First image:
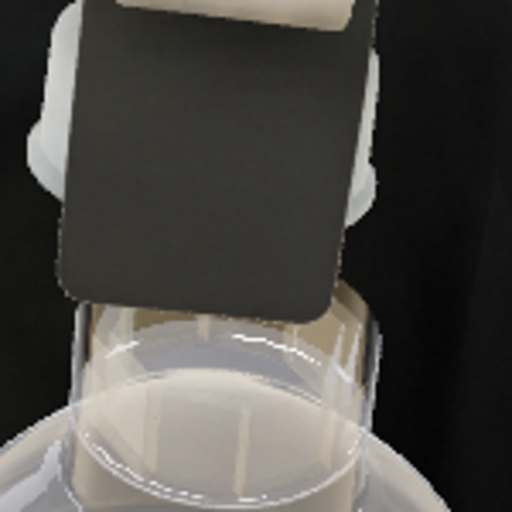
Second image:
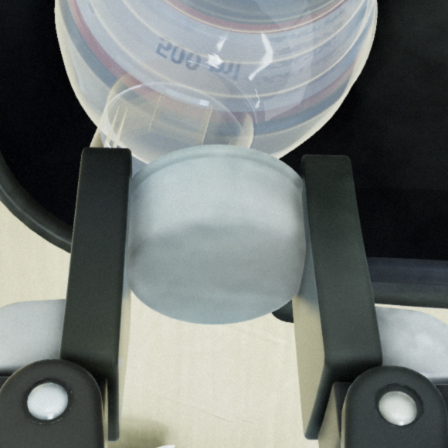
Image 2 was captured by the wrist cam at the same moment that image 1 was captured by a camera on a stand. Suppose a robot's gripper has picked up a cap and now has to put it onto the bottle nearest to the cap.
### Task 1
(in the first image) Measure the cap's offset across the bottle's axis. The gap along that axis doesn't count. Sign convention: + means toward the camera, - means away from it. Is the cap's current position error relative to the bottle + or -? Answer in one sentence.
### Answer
The error is -.

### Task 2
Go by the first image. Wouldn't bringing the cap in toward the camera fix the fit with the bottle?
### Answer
Yes

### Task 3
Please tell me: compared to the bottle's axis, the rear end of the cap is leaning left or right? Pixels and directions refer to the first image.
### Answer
Right

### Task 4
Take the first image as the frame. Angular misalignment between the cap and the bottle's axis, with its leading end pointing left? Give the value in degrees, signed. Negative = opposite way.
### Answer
2.3

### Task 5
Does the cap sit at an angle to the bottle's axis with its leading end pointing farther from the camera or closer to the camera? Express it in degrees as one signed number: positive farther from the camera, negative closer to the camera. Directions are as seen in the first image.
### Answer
-11.5

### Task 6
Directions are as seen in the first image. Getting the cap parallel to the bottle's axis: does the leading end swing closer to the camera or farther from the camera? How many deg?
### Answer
11.5 degrees farther
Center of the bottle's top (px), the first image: (228,327)
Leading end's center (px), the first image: (200,172)
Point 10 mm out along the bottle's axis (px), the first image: (237,228)
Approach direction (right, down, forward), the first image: [-0.07, 0.81, 0.58]
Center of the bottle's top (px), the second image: (162,177)
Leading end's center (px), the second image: (215,210)
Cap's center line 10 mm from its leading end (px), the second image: (217,263)
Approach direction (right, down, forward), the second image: [0.15, -0.68, 0.72]
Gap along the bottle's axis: 8.3 mm
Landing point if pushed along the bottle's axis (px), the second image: (224,173)
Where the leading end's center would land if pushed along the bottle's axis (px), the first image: (194,253)

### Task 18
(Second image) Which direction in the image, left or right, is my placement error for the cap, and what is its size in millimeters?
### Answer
Right, 9.5 mm
